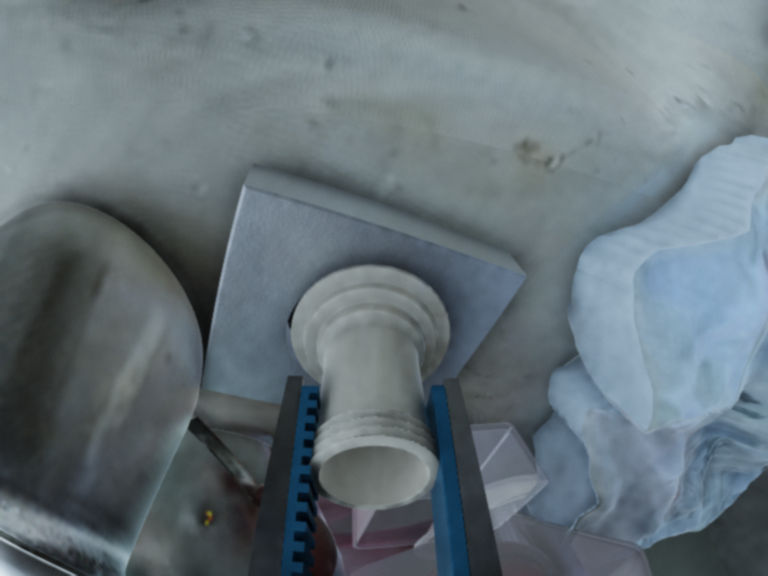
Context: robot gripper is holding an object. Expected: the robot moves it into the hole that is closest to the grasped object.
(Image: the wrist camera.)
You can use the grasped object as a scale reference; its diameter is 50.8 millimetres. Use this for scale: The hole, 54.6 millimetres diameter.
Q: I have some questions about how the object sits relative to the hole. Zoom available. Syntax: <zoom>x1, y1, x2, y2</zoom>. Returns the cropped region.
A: <zoom>130, 100, 560, 530</zoom>
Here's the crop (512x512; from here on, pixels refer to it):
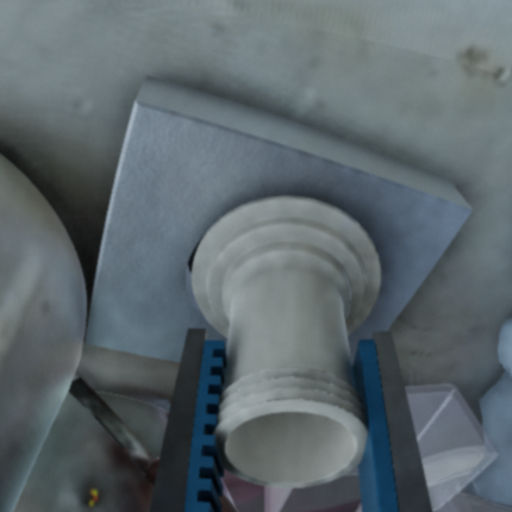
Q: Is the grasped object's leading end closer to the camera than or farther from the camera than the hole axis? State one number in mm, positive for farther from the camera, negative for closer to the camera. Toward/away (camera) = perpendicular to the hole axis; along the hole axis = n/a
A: -5.0
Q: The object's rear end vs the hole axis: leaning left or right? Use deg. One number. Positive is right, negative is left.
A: -6
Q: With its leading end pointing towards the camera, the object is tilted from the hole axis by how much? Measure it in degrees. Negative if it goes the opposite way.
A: -9
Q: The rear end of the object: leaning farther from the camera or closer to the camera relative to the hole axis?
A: Closer
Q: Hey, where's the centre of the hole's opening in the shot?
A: (282, 280)
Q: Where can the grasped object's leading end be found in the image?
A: (286, 282)
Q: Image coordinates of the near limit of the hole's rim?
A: (266, 201)
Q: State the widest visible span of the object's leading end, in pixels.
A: 188
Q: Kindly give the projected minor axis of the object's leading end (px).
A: 154
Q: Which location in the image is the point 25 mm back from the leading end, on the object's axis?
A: (287, 345)
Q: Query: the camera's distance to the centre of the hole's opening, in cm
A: 13.2 cm
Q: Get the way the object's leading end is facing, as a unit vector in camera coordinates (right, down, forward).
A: [-0.04, -0.46, 0.88]
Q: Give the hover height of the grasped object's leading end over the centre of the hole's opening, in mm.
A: 6.2
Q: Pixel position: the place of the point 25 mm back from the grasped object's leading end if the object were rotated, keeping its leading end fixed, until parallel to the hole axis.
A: (301, 354)
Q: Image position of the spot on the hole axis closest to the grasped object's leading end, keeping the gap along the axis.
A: (285, 295)
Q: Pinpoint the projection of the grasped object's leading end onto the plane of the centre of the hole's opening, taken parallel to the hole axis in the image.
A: (283, 267)
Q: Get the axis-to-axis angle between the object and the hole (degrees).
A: 11
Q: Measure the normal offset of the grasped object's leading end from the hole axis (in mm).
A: 5.1
